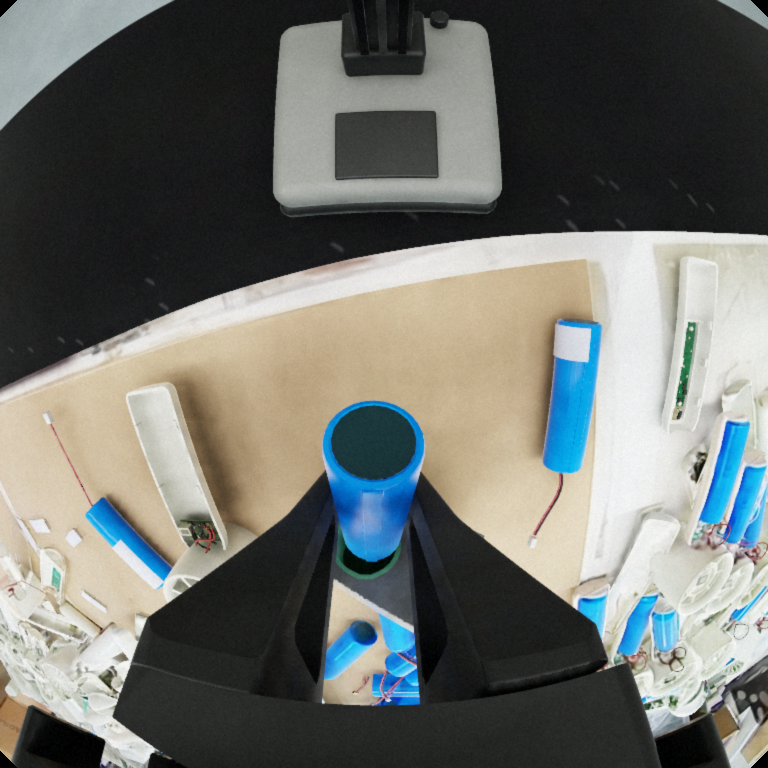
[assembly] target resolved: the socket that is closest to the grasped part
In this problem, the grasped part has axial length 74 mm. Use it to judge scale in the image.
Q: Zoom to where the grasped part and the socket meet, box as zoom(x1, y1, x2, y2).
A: zoom(270, 420, 480, 630)
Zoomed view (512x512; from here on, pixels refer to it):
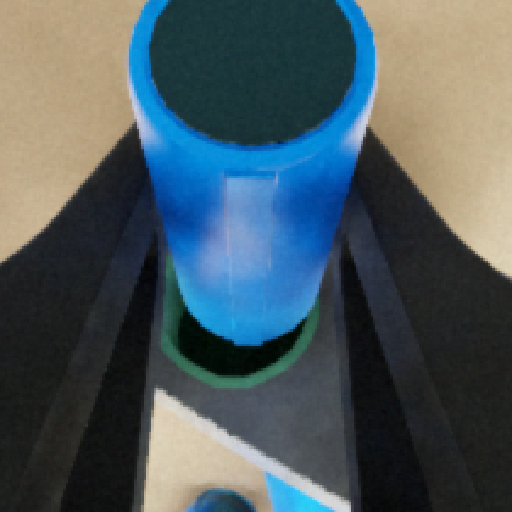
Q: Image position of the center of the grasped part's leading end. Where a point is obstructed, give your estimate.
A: (249, 279)
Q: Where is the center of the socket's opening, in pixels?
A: (233, 305)
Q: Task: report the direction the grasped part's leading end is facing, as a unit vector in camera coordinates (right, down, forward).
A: [-0.03, 0.62, 0.78]
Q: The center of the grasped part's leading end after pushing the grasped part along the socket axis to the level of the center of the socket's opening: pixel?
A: (249, 282)
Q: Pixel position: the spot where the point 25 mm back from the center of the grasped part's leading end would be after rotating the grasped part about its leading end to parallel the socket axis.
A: (238, 226)
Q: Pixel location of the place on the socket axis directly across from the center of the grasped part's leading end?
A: (233, 303)
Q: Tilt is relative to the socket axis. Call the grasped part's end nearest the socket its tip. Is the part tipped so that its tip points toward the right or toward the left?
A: Its tip points toward the left.
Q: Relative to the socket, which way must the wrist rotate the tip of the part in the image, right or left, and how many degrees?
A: Right, 3 degrees
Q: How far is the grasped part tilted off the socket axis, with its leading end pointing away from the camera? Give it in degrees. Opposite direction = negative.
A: 3
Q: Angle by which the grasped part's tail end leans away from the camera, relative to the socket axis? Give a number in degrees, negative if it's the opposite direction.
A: -3
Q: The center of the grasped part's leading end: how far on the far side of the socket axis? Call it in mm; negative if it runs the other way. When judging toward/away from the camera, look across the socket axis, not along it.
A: 3
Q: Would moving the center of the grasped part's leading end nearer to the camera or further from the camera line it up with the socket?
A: Nearer
